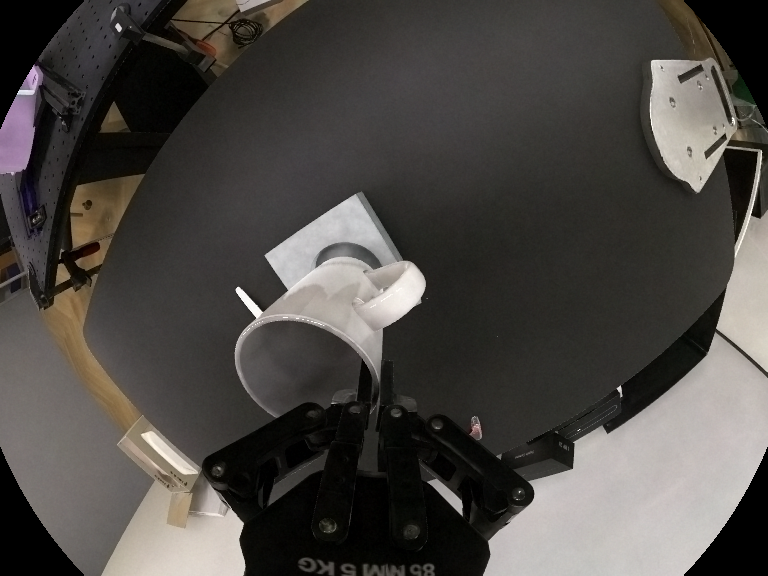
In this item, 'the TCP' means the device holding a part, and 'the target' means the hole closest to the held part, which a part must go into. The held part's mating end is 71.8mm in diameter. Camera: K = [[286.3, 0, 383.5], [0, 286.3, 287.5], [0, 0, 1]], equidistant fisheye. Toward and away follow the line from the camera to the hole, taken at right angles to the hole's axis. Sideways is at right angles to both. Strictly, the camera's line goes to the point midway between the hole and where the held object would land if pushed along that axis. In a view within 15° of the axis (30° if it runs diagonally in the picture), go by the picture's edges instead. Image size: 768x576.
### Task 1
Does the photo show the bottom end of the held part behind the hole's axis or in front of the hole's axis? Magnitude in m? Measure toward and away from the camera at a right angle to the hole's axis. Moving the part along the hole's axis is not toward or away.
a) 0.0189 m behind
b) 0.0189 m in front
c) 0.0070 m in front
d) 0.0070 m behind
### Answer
d

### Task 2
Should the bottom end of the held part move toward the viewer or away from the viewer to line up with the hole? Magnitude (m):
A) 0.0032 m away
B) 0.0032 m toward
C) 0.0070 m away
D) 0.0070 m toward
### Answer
D

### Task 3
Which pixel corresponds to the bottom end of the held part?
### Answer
(346, 291)

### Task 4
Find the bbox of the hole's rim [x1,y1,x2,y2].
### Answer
[309, 242, 385, 314]

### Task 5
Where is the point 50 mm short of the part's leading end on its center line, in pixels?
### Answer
(333, 316)

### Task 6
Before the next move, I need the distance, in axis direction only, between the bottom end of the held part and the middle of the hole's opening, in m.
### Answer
0.0085 m

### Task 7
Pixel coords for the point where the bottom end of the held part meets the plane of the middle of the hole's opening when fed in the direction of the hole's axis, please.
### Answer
(348, 288)

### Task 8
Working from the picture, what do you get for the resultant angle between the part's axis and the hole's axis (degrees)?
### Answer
1 deg
